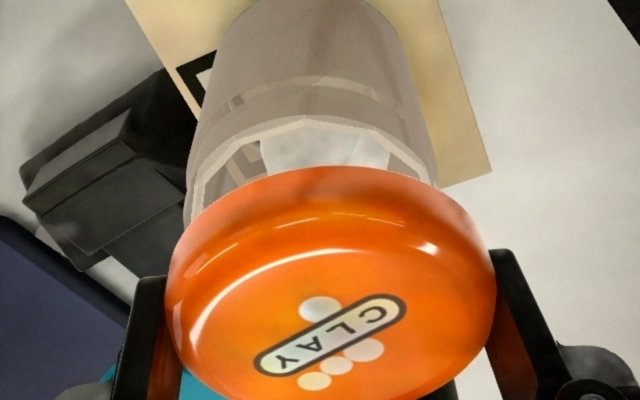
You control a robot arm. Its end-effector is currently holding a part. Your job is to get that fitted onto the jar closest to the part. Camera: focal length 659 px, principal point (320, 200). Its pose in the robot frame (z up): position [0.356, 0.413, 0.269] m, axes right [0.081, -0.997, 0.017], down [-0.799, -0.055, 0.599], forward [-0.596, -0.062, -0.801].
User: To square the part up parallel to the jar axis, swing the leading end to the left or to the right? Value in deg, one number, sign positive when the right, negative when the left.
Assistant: 2
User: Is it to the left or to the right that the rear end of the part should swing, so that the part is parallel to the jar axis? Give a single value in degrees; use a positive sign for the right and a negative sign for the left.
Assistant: -2
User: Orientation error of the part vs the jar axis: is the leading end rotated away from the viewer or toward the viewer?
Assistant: Toward
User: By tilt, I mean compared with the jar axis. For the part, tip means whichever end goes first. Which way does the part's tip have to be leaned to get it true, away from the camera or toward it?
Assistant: Away
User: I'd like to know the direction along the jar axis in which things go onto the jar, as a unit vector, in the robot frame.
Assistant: [0.00, 0.00, -1.00]
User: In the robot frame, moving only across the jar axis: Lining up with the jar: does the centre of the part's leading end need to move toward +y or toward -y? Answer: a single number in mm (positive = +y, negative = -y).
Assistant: 3.0
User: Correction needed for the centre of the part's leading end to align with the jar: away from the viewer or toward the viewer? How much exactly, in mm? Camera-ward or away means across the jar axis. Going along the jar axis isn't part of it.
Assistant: Away, 2.4 mm
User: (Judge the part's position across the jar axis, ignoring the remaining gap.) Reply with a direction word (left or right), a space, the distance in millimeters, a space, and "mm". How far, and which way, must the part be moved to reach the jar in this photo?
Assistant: left 3.3 mm
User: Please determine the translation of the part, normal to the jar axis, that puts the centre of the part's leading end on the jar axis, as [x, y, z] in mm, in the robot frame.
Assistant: [-2.8, 3.0, 0.0]
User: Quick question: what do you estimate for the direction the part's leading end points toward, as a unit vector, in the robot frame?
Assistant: [0.10, 0.04, -0.99]
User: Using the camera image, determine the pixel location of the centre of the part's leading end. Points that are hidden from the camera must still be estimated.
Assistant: (329, 284)
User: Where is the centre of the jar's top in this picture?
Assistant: (314, 228)
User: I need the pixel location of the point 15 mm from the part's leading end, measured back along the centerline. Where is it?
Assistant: (333, 339)
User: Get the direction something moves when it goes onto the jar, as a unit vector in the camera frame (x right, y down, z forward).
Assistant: [-0.02, -0.60, 0.80]
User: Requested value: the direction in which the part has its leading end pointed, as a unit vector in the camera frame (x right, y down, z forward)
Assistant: [-0.05, -0.68, 0.73]
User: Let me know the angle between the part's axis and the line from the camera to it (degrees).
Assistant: 50 degrees
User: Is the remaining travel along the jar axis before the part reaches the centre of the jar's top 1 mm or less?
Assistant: No
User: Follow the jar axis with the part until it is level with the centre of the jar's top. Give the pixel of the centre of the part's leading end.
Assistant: (326, 221)
